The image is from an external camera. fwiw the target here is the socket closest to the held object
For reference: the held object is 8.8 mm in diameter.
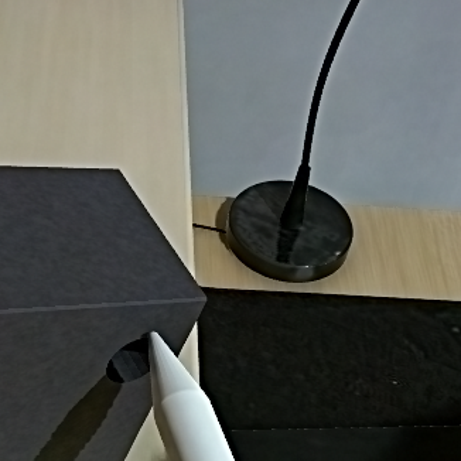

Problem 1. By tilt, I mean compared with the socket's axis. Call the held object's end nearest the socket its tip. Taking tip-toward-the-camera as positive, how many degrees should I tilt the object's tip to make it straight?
9.2 degrees
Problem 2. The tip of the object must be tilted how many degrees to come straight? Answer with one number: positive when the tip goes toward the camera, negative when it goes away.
+9.2°
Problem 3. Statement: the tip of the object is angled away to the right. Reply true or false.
true
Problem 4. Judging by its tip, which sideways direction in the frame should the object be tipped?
Left
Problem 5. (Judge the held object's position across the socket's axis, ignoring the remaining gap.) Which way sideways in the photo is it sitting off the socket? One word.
right
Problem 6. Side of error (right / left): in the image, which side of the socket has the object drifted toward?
Right
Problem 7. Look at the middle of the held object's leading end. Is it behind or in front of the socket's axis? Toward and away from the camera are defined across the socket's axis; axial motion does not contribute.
in front
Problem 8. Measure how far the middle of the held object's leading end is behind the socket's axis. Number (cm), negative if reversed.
-0.55
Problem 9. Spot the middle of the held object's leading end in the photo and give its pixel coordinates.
(152, 334)
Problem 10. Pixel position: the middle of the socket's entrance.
(135, 360)
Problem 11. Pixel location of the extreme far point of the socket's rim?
(144, 375)
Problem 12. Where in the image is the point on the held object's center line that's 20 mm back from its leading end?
(187, 424)
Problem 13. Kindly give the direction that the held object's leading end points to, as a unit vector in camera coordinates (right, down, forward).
[-0.29, -0.75, 0.59]
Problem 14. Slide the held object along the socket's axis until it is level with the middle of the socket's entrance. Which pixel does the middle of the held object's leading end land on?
(149, 329)
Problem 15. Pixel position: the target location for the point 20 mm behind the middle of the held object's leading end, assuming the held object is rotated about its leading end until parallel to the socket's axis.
(210, 425)
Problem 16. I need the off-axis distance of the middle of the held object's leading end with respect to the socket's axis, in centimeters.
0.72 cm
